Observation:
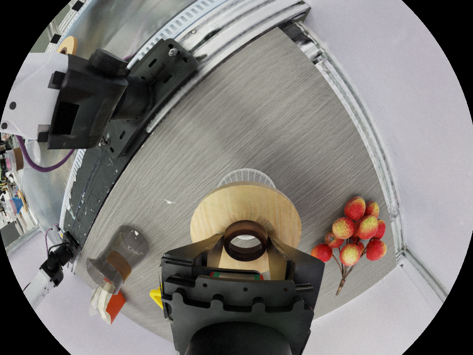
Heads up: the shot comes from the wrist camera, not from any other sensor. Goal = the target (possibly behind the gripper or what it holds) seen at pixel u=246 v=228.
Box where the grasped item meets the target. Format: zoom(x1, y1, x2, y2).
zoom(140, 120, 310, 290)
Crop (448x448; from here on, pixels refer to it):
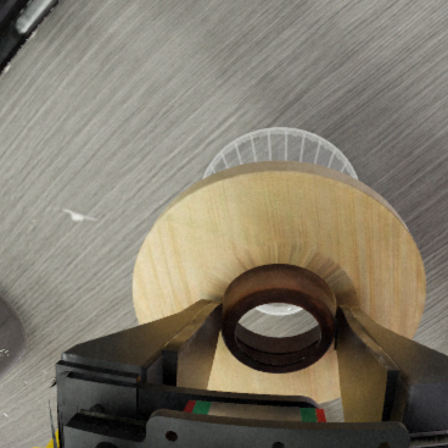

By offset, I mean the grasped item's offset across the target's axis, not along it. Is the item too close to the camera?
No.

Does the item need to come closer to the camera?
Yes.

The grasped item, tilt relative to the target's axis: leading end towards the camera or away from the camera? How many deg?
1° away
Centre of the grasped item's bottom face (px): [279, 295]
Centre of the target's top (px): [279, 285]
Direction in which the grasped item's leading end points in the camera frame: [0.06, -0.29, 0.96]
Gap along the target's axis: 1.6 mm
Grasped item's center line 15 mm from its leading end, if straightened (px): [278, 317]
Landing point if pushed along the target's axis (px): [279, 293]
